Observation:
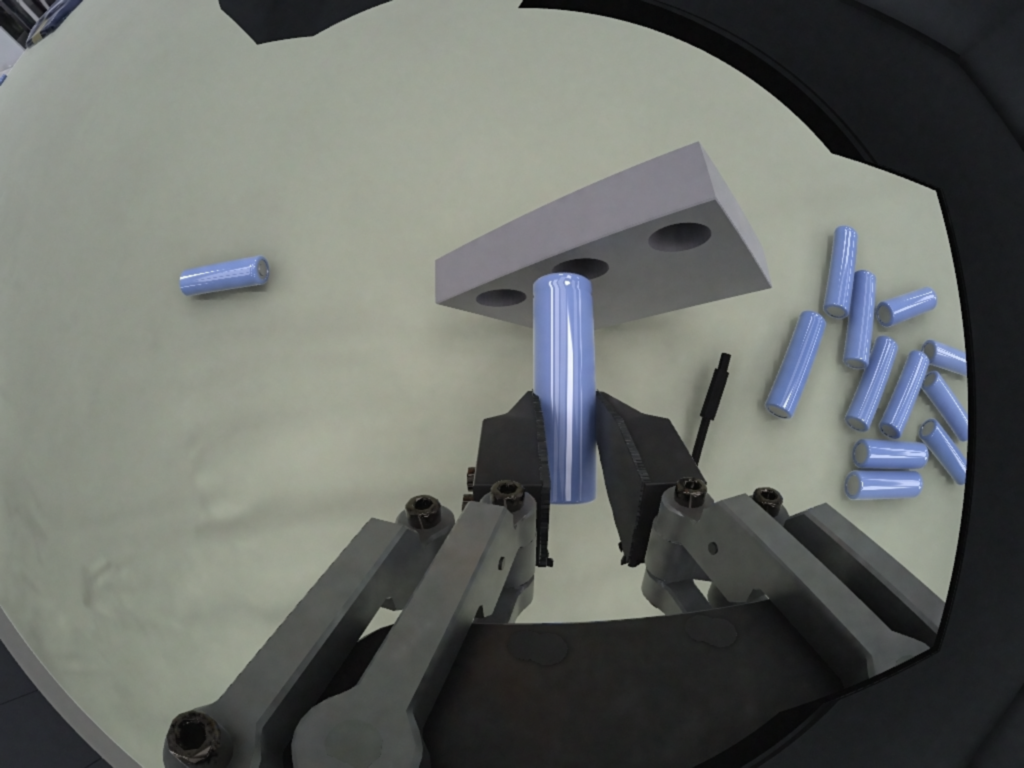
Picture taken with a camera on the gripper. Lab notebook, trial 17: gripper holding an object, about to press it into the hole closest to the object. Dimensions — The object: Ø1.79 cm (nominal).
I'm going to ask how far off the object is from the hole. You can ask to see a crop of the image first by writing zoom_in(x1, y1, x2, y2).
zoom_in(420, 150, 740, 470)
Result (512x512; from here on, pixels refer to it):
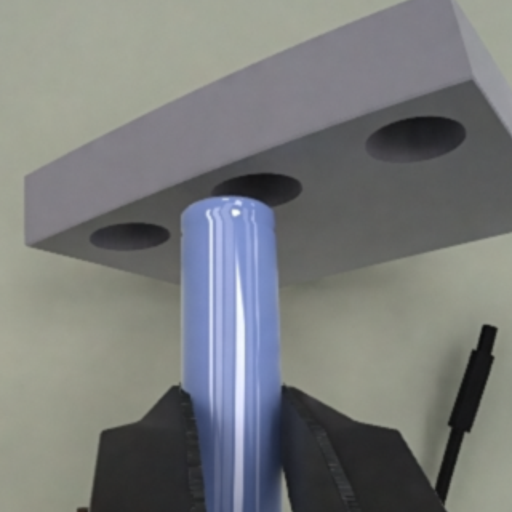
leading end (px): (227, 212)
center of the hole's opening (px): (256, 192)
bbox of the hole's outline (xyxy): [209, 173, 302, 209]
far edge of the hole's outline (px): (257, 209)
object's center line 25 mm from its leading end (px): (230, 340)
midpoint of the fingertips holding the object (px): (227, 397)
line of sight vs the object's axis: 68°
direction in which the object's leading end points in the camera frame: [0.01, -0.99, 0.15]
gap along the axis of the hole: 7.9 mm
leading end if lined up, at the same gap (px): (260, 227)
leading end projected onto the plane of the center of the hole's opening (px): (223, 175)
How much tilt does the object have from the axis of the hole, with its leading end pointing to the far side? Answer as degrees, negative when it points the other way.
1
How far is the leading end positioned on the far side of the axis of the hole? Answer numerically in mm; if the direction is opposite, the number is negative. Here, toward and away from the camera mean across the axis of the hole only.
-10.5
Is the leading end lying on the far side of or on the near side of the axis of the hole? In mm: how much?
10.5 mm to the near side
